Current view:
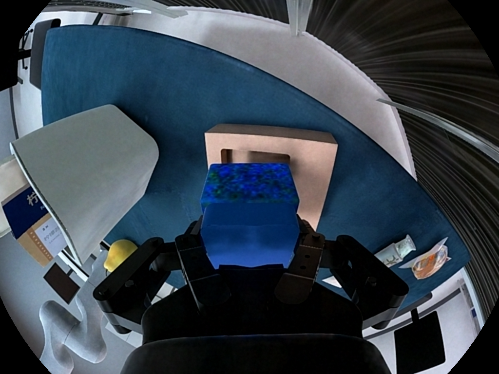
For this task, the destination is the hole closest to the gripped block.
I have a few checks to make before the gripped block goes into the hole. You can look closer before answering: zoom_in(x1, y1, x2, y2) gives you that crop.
zoom_in(180, 90, 340, 250)
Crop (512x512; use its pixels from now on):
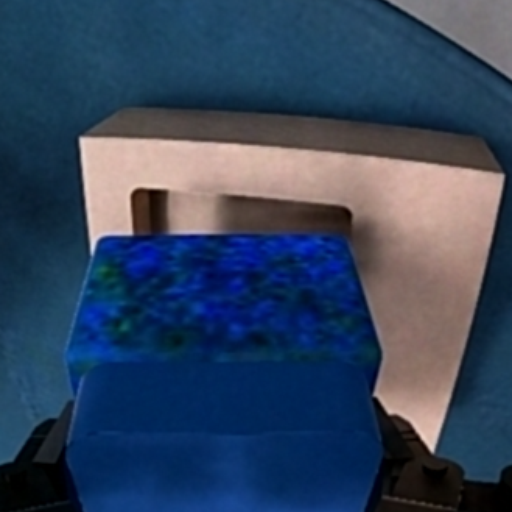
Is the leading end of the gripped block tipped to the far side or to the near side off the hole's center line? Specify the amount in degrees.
2° to the near side
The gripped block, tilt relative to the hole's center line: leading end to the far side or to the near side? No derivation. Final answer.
near side
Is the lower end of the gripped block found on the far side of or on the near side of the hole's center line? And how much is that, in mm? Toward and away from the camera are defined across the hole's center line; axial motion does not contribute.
0 mm
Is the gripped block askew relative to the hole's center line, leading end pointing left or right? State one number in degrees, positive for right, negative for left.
-15
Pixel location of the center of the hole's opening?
(236, 294)
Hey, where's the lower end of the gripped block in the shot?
(222, 331)
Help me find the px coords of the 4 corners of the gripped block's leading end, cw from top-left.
(94, 235), (350, 233), (322, 406), (121, 407)
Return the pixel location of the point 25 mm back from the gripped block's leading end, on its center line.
(223, 397)
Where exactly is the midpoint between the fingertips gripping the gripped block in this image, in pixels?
(223, 436)
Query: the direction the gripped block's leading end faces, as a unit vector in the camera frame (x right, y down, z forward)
[-0.01, -0.63, 0.77]
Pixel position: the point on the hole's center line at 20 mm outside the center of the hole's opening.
(222, 330)
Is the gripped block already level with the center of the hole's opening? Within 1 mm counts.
no
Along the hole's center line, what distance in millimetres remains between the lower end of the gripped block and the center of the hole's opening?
20 mm
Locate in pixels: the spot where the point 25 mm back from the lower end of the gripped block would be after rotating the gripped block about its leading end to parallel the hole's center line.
(200, 387)
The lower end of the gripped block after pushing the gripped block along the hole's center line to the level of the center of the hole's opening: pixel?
(236, 295)
